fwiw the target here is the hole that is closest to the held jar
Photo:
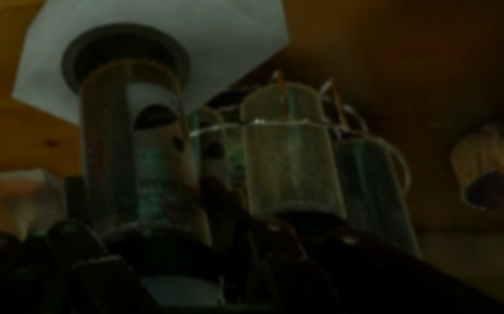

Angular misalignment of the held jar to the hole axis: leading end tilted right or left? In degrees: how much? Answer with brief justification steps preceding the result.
Leading end at (128, 92)
50 mm back along its center line: (139, 191)
If it were straight, that would be at (121, 194)
The difference has a component of 17.2 px right
At about 2.67 px/mm, that's 17.2 / 2.67 = 6.4 mm
Its tail end leans asin(6.4 / 50) = 7° that way, so its leading end points left
Final answer: left, 7°

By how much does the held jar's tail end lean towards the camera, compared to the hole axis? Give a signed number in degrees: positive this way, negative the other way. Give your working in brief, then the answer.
Leading end at (128, 92)
50 mm back along its center line: (139, 191)
If it were straight, that would be at (121, 194)
The difference has a component of 3.6 px towards the camera
At about 1.23 px/mm, that's 3.6 / 1.23 = 2.9 mm
Its tail end leans asin(2.9 / 50) = 3° that way, so its leading end points away from the camera
Final answer: 3

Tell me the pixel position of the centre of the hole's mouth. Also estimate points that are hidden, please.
(124, 72)

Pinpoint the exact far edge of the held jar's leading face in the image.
(126, 123)

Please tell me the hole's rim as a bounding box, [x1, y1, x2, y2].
[73, 33, 177, 104]

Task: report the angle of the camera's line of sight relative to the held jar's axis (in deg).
47°

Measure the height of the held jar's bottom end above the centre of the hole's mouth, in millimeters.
11.4 mm

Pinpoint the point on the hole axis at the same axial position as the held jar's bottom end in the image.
(123, 91)

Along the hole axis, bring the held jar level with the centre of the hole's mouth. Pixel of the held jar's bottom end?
(129, 73)

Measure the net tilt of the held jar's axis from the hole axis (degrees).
8°
